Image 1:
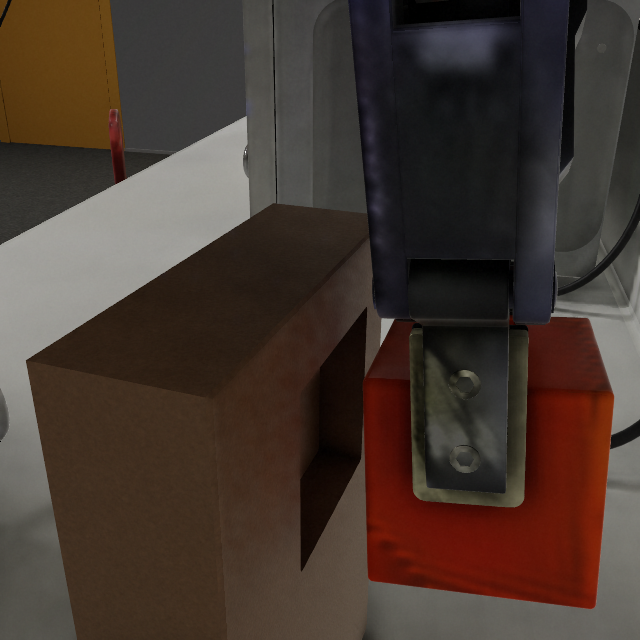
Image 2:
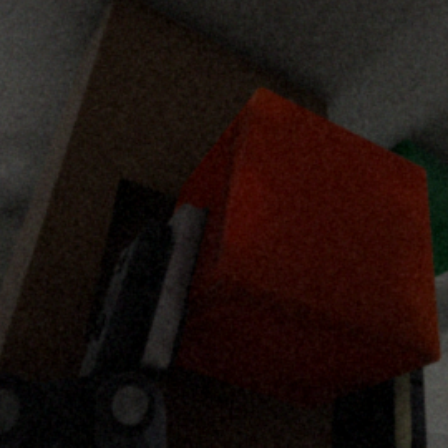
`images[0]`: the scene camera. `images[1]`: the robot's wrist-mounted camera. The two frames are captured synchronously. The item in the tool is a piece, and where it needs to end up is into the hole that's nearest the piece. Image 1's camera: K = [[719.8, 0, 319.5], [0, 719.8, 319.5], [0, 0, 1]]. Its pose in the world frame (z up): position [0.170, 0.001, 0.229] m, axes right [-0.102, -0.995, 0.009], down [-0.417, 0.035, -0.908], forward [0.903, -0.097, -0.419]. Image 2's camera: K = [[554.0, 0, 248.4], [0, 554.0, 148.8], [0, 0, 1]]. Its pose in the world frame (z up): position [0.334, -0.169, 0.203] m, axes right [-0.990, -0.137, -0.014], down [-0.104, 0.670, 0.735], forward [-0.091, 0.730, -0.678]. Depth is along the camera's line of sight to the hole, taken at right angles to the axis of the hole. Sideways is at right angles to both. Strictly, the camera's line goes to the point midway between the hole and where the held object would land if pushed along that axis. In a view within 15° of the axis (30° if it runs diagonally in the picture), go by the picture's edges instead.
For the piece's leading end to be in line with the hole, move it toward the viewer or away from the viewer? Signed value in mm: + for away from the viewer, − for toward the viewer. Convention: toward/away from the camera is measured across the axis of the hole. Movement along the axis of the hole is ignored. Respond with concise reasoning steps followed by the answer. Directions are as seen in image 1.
Image 1: leading end at [383, 435], hole at [335, 431]
Image 2: leading end at [240, 291], hole at [186, 277]
Let g be the gap along the axis, d the offset away from image 1's camera, and s the offset downward in image 1
s ≈ -1.7 mm
In image 1 it looks 11.7 mm out along the axis: 0.97 g + 0.26 d = 11.7
In image 2 it looks 12.6 mm across the axis (down is positive): -1.0 d - 0.06 s = 12.6
Solving: g = 15.4 mm, d = -12.5 mm
=> +12.5

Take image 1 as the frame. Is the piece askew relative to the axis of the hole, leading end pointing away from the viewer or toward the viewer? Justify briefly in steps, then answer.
If it were straight, the piece would be seen about 79° from end-on
It's seen about 81° from end-on
Its tail end leans 81 - 79 = 2° away from the viewer, so its leading end points toward the viewer
=> Toward

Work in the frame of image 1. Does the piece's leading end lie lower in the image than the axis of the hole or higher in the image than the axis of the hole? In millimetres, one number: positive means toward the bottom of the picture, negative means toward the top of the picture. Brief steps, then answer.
Leading end at [383, 435], hole at [335, 431]
Gap along the axis ≈ 15.4 mm
Pushed straight in, it lands at [324, 423]
Its miss has a component of 6.4 px toward the top of the picture
Scale that way ≈ 3.84 px/mm
Offset = 6.4 / 3.84 = 1.7 mm
=> -1.7

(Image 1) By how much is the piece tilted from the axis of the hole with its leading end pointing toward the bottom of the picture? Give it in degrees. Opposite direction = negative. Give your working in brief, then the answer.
Leading end at [383, 435]
30 mm back along its center line: [507, 444]
If it were straight, that would be at [506, 460]
The difference has a component of 16.1 px toward the top of the picture
At about 4.26 px/mm, that's 16.1 / 4.26 = 3.8 mm
Its tail end leans asin(3.8 / 30) = 7° that way, so its leading end points toward the bottom of the picture
=> +7

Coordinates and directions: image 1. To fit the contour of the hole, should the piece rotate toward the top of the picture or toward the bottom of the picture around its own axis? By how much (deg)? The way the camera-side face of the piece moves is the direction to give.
Down, 6 degrees

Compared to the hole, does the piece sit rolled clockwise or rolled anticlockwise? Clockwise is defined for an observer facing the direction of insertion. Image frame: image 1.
Clockwise
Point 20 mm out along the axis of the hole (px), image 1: [407, 447]
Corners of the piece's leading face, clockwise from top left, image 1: [396, 310], [398, 474], [366, 583], [361, 379]
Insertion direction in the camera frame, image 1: [-0.94, -0.15, 0.31]
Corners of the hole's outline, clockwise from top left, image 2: [120, 176], [259, 231], [259, 388], [83, 343]
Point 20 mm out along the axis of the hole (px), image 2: [222, 247]
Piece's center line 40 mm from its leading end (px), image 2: [320, 229]
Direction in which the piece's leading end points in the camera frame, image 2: [-0.46, 0.53, 0.71]
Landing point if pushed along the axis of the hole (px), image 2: [212, 312]

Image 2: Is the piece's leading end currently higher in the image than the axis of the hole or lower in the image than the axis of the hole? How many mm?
Lower, 12.6 mm

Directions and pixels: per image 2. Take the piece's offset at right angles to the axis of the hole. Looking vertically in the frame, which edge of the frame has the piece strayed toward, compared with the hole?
The bottom edge
